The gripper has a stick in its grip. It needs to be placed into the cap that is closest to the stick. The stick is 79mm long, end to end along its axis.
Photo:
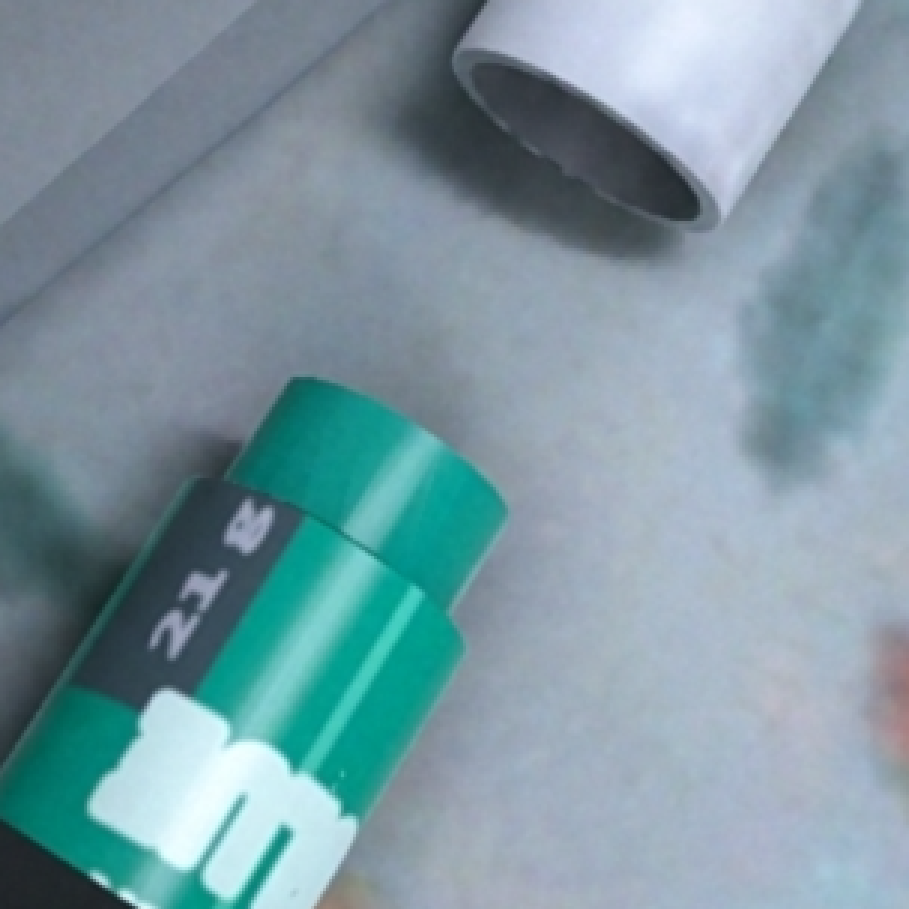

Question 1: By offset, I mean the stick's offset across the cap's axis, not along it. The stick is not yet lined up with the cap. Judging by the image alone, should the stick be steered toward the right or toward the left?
Toward the left
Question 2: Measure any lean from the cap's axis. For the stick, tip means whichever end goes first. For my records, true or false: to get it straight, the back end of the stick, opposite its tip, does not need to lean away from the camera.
False
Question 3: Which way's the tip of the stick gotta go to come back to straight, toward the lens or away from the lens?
Toward
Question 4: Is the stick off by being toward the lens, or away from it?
Toward the lens, 3 mm.
